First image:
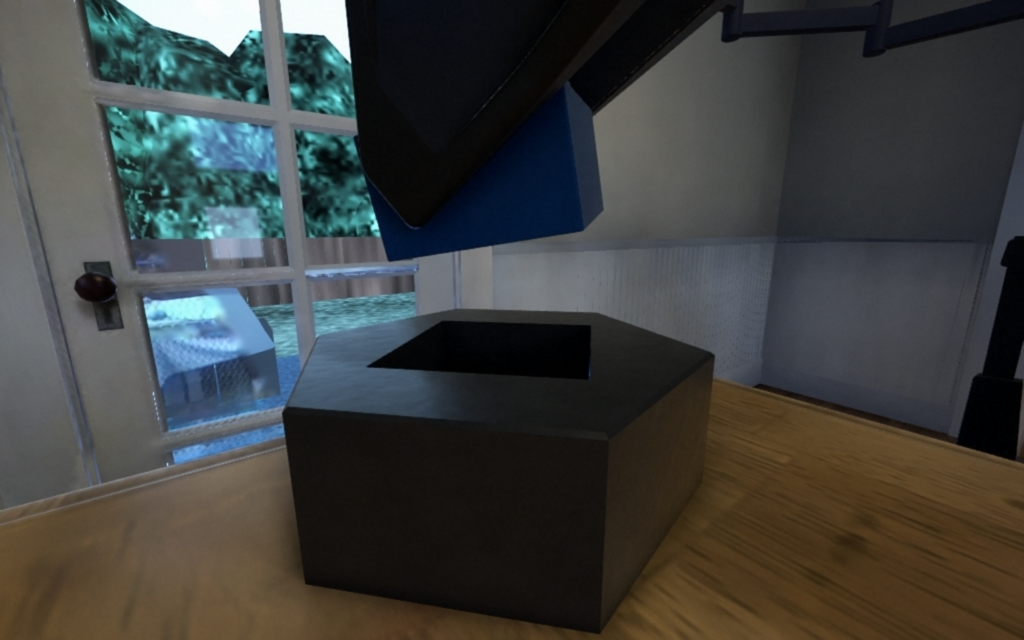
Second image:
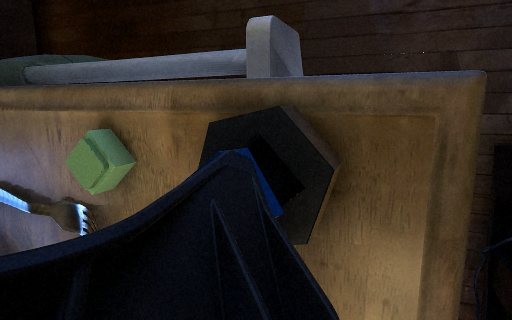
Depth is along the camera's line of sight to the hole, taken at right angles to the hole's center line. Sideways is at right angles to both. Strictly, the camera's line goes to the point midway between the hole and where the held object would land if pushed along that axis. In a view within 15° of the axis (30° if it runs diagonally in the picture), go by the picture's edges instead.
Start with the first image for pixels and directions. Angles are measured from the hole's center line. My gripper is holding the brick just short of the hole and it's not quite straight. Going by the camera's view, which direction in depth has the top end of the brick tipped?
Toward the camera
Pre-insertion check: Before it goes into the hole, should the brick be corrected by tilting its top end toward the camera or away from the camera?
Its top end should be tilted 5° away from the camera.
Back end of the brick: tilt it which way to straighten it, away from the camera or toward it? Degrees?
Away from the camera, 5°
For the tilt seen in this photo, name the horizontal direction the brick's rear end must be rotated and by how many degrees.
Right, 10°
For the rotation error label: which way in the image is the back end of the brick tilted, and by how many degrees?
Left, 10°
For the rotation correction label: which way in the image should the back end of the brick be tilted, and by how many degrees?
Right, 10°
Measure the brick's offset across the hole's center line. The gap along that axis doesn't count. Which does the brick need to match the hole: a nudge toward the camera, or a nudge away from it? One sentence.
It needs a nudge away from the camera.
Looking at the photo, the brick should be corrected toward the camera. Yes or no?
No
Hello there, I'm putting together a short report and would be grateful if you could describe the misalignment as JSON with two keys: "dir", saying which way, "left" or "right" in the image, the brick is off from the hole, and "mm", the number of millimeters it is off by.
{"dir": "right", "mm": 2.3}
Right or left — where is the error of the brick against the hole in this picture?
Right
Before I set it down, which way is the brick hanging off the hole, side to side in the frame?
Right
